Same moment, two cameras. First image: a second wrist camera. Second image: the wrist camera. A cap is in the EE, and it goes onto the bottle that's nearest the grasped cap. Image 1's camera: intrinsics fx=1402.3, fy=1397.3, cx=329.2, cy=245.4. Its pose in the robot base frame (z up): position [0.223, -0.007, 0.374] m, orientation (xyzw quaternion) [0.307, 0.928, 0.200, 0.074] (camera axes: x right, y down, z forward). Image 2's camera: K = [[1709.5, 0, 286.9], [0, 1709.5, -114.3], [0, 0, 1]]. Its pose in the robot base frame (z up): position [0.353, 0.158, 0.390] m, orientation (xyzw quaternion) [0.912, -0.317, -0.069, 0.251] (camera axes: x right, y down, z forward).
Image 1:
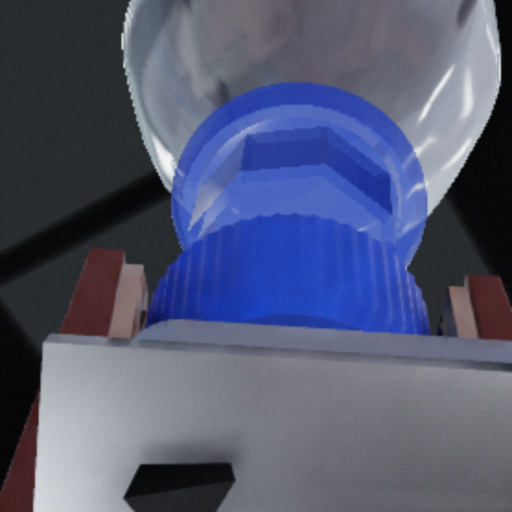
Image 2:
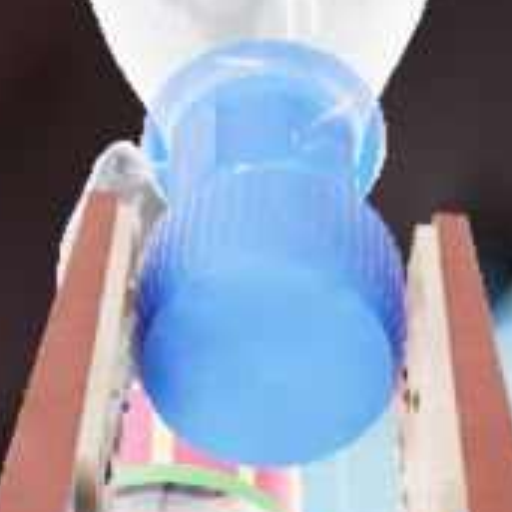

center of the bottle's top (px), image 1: (294, 261)
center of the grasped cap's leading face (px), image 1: (287, 334)
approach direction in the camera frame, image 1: [0.02, -0.42, 0.91]
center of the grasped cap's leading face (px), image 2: (271, 278)
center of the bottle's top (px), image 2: (267, 228)
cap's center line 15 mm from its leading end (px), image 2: (267, 363)
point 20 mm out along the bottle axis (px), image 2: (271, 348)
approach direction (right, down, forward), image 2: [-0.03, -0.50, 0.86]
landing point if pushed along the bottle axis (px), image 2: (268, 209)
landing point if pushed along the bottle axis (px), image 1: (292, 285)

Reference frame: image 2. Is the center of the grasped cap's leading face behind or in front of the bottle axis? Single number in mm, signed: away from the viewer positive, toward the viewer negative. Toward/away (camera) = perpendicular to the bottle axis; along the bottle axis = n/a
-3.0

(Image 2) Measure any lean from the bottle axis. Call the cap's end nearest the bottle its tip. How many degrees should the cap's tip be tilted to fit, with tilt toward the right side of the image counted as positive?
-3°

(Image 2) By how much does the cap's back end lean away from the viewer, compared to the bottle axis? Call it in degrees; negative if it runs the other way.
-7

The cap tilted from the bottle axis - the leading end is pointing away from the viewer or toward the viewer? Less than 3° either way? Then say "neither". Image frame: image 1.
toward

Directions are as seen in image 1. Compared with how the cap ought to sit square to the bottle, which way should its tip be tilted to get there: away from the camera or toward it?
Away from the camera
